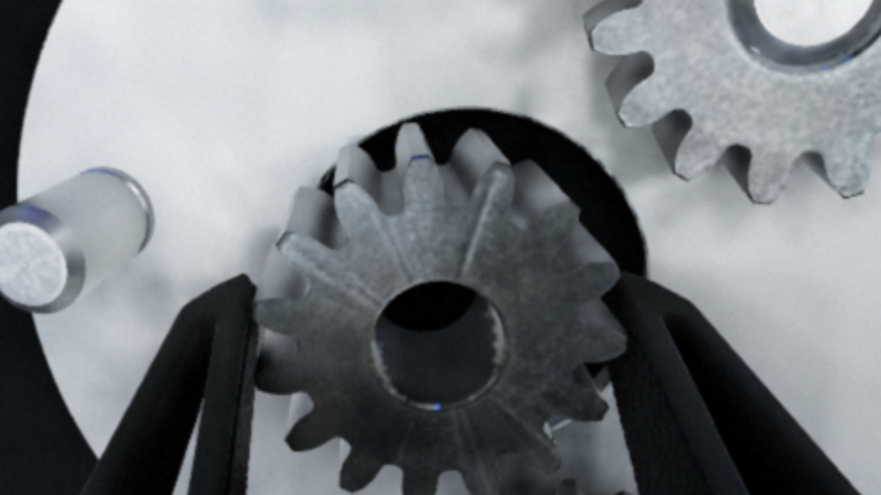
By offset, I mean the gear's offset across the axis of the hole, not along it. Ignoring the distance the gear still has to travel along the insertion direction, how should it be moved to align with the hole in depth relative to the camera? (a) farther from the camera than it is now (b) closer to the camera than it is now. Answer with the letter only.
a

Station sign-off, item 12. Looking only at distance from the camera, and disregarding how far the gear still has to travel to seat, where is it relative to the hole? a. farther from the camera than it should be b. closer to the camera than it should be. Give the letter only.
b

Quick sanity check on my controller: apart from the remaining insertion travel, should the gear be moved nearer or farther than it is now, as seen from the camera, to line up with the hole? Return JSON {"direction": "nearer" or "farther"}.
{"direction": "farther"}

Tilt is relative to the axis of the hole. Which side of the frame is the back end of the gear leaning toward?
Right

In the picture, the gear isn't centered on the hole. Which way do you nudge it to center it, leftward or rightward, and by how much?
Rightward, 5.6 mm

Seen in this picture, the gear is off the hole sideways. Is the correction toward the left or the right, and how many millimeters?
Toward the right, 5.6 mm

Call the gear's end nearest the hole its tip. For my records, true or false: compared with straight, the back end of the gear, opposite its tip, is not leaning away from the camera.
True
